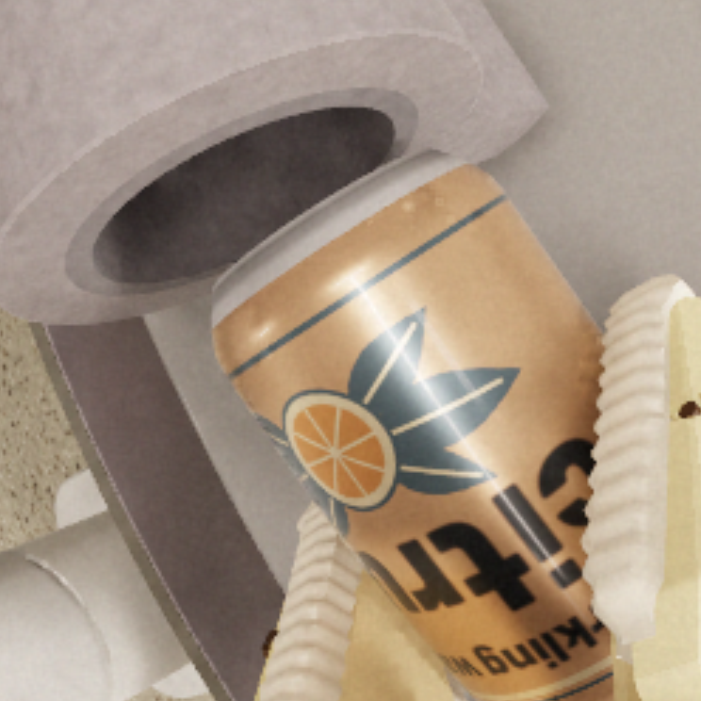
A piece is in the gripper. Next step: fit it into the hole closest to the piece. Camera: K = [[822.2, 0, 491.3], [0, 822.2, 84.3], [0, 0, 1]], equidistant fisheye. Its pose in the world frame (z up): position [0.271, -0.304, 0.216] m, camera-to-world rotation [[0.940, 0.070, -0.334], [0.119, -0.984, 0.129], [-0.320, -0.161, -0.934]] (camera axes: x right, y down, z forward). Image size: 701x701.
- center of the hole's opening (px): (248, 204)
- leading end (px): (323, 220)
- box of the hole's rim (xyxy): [92, 106, 394, 283]
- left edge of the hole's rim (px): (103, 276)
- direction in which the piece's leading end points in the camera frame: [-0.57, -0.81, 0.14]
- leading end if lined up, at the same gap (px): (268, 245)
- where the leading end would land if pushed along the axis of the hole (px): (302, 180)
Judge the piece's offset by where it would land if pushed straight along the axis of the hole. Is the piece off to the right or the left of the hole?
It's off to the right.
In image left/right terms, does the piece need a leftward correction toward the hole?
Yes
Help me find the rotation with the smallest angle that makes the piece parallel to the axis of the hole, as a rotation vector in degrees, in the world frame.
[-8, -7, -1]
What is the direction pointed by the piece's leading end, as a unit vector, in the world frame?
[-0.64, 0.75, 0.18]
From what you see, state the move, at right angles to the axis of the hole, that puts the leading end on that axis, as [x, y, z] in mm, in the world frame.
[-7.3, -6.1, 7.5]
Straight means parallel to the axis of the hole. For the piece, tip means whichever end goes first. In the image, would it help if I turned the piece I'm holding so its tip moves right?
Yes
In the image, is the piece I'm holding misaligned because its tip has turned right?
No
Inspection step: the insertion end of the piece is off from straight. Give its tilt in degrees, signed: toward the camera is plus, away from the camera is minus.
9°
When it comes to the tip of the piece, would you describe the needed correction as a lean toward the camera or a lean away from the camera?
Away
